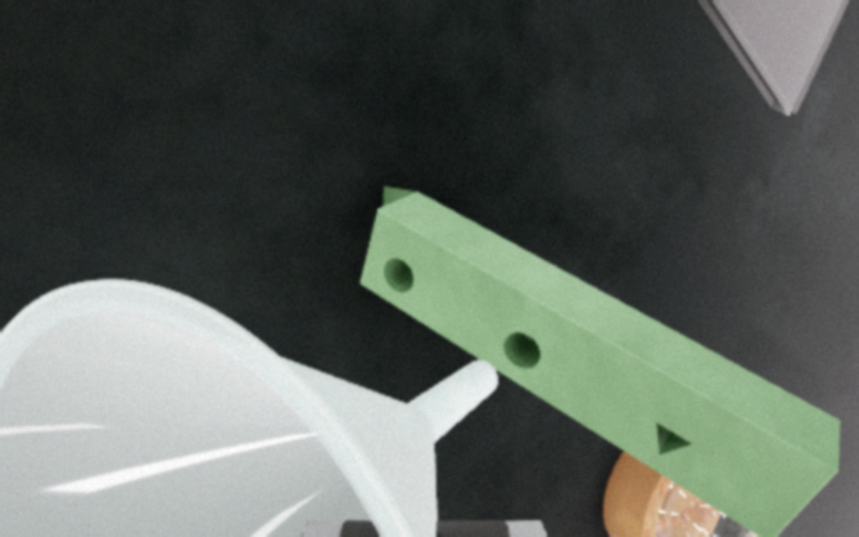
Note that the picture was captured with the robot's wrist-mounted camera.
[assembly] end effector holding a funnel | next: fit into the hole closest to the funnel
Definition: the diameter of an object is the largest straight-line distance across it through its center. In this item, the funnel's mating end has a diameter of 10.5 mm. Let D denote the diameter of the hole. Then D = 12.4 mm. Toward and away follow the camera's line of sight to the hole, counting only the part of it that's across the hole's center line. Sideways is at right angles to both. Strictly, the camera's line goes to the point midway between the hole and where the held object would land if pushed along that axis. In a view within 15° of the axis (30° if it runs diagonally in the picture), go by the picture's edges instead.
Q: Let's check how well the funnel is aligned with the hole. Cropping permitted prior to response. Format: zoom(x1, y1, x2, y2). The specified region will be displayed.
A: zoom(380, 270, 560, 450)
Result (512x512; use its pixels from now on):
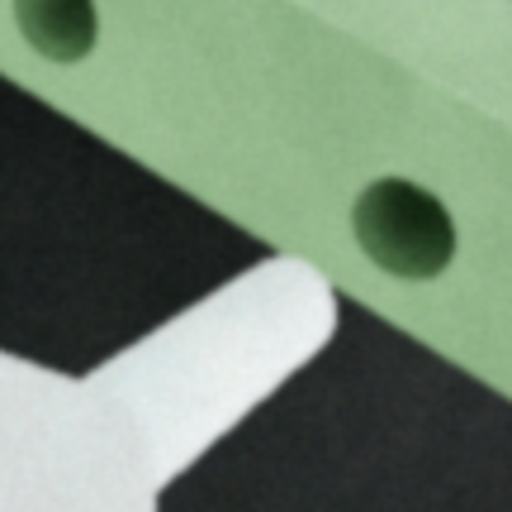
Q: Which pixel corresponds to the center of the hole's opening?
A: [402, 229]
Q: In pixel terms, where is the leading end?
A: [288, 305]
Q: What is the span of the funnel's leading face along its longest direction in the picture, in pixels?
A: 103 px
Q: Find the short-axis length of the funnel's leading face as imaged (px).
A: 88 px
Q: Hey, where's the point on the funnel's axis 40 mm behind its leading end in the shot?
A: [93, 453]
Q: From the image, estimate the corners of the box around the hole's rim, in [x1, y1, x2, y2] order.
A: [352, 177, 454, 280]
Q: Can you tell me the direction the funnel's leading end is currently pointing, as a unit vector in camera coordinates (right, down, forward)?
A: [0.47, -0.14, 0.87]
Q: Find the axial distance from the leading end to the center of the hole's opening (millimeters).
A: 22.2 mm
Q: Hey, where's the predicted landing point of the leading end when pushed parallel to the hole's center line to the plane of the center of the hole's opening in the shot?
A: [382, 210]
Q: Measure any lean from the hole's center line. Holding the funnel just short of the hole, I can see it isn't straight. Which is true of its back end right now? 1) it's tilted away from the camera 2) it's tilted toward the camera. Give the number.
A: 2
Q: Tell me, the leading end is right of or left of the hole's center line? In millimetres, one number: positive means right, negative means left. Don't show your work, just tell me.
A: -3.0
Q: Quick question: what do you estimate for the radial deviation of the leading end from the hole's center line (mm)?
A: 3.0 mm
